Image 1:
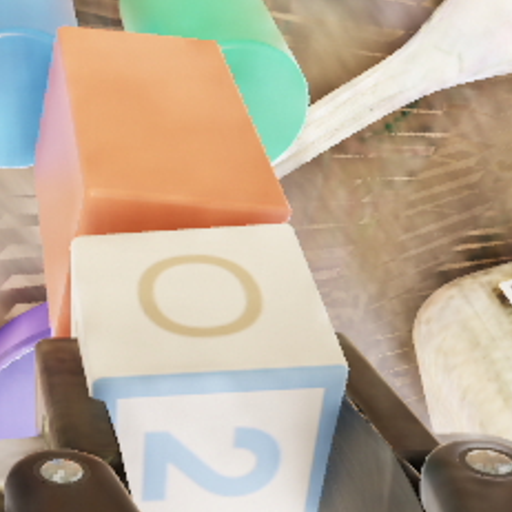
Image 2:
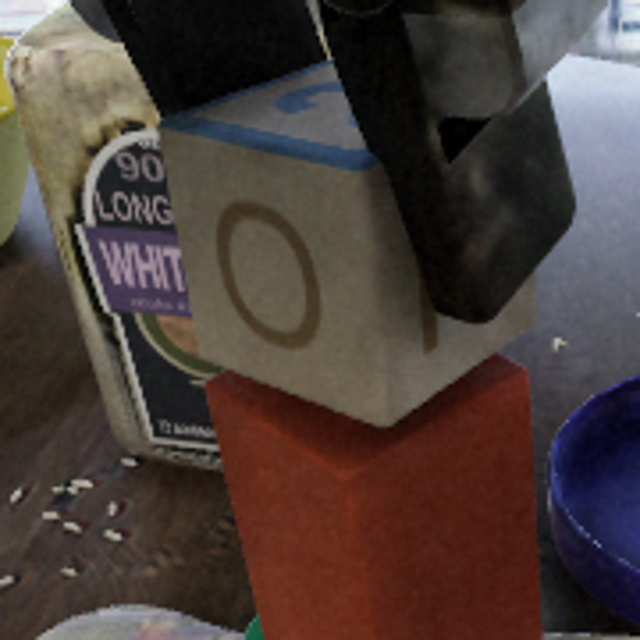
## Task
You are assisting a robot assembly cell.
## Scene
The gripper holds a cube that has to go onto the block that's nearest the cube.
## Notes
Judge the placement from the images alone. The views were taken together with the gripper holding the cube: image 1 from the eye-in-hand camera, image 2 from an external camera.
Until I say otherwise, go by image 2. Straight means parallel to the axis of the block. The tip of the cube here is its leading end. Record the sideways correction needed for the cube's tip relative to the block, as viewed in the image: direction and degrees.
Right, 2°
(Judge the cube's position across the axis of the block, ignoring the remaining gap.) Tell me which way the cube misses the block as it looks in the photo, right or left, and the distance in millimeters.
Right, 1 millimeter
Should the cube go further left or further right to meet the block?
left
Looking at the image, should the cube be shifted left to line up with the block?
Yes
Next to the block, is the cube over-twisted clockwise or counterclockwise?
counterclockwise
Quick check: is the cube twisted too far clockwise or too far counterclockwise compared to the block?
counterclockwise
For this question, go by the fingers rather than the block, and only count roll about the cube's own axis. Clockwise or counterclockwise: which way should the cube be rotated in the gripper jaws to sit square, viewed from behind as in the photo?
Clockwise
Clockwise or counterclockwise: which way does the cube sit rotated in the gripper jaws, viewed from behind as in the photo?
Counterclockwise
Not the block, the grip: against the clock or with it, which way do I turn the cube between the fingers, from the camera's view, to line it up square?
with
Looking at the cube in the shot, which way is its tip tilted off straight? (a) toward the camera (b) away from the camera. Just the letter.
a
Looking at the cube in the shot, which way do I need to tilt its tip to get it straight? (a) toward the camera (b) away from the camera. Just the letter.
b
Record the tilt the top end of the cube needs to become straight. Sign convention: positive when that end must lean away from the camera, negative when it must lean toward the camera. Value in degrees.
-3°
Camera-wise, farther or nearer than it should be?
Farther
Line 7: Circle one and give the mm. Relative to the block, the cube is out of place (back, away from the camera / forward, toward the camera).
Back, away from the camera, 3 mm
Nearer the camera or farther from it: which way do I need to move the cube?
Nearer the camera.
